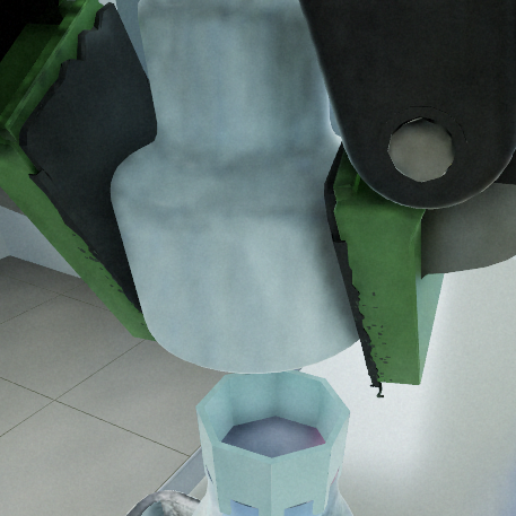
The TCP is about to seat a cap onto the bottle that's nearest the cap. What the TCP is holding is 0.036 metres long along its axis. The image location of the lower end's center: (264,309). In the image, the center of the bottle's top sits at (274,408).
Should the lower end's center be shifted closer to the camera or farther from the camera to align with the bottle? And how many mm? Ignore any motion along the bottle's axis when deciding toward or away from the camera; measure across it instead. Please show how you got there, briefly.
Lower end at (264,309), bottle at (274,408)
Gap along the axis ≈ 22.4 mm
Pushed straight on, it lands at (266,418)
Its miss has a component of 9.7 px closer to the camera
Scale that way ≈ 3.44 px/mm
Offset = 9.7 / 3.44 = 2.8 mm
=> Farther, 2.8 mm
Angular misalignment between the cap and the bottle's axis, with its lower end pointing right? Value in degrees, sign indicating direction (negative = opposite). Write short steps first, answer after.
Lower end at (264,309)
30 mm back along its center line: (239,65)
If it were straight, that would be at (261,64)
The difference has a component of 21.8 px left
At about 9.2 px/mm, that's 21.8 / 9.2 = 2.4 mm
Its top leans asin(2.4 / 30) = 5° that way, so its lower end points right
=> +5
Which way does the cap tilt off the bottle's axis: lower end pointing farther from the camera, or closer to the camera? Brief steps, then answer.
Lower end at (264,309)
30 mm back along its center line: (239,65)
If it were straight, that would be at (261,64)
The difference has a component of 0.9 px closer to the camera
At about 1.06 px/mm, that's 0.9 / 1.06 = 0.8 mm
Its top leans asin(0.8 / 30) = 2° that way, so its lower end points farther from the camera
=> Farther
